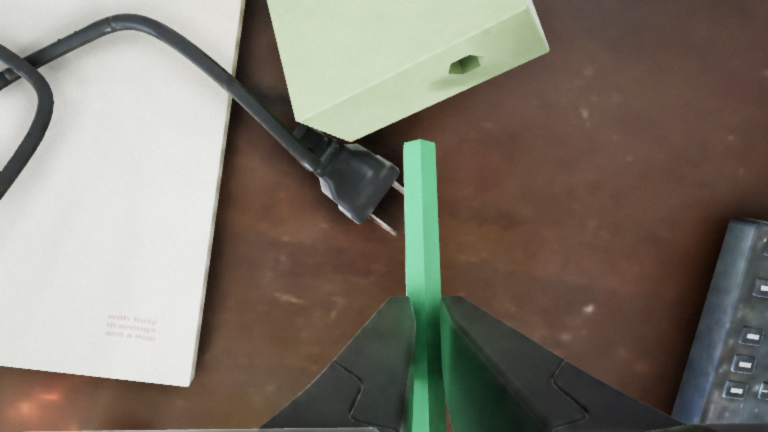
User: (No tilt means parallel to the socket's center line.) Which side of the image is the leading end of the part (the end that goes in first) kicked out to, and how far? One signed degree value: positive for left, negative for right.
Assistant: -12.7°
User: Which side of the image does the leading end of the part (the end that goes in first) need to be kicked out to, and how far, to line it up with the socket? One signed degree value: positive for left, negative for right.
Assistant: 12.7°
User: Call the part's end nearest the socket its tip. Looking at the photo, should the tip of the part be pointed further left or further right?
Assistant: It should be pointed further left.
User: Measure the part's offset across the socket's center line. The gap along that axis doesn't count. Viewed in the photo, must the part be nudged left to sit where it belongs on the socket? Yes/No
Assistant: No
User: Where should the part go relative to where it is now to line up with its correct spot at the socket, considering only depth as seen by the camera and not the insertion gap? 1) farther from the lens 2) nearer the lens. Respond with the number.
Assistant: 2
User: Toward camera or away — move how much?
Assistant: 2 mm toward the camera.
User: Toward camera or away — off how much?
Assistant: 2 mm away from the camera.
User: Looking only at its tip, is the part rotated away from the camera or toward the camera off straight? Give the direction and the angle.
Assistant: Away from the camera, 7.8°
